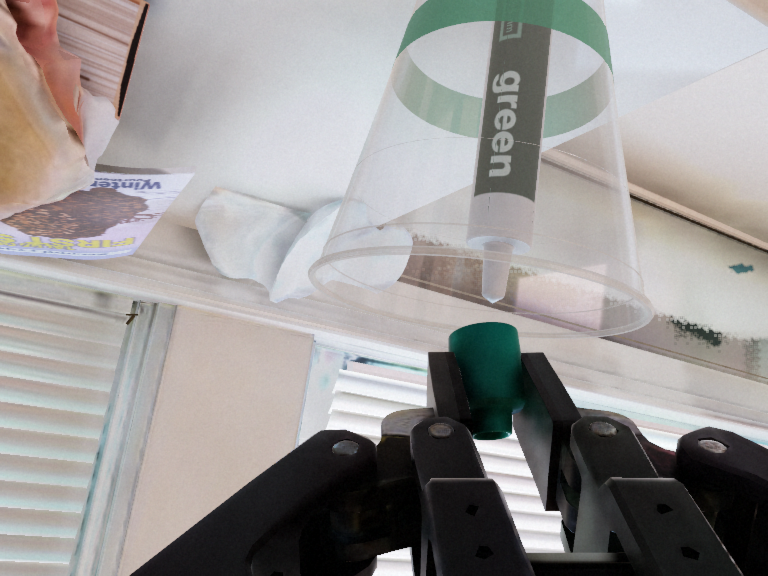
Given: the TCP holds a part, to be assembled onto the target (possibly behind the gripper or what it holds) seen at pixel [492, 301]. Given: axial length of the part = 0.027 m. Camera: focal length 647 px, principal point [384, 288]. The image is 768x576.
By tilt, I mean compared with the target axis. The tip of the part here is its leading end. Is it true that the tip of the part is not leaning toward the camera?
Yes
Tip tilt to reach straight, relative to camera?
13° toward the camera.
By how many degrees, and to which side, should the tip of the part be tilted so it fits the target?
10° to the right
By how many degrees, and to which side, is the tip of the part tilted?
10° to the left
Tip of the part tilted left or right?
Left
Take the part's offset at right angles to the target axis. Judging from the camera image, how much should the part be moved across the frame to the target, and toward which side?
2 mm toward the right
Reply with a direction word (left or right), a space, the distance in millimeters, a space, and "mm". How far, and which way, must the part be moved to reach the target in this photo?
right 2 mm
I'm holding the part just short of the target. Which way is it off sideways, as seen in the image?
Left.
